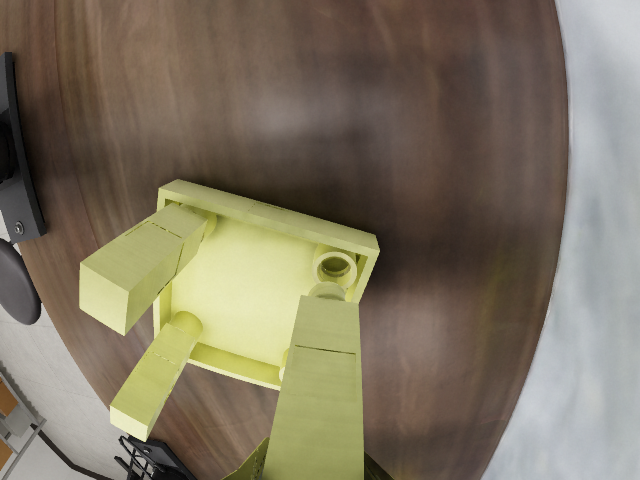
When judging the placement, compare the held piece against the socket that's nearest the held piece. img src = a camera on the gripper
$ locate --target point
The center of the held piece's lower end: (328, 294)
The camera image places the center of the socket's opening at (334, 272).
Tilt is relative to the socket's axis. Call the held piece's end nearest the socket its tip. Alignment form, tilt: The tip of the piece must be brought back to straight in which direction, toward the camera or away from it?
The tip must be brought back 2° away from the camera.
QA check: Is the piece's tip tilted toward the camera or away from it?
The tip is tilted 2° toward the camera.
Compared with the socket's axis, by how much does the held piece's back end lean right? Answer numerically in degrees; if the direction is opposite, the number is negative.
-1
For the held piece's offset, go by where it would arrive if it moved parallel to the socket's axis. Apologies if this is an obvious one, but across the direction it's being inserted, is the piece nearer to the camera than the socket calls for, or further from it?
nearer
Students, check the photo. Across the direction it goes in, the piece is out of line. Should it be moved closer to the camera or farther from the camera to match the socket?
Farther
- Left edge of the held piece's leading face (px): (310, 293)
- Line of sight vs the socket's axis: 28 deg
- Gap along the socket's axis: 35.2 mm
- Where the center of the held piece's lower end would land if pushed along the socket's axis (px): (329, 267)
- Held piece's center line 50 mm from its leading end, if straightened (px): (324, 351)
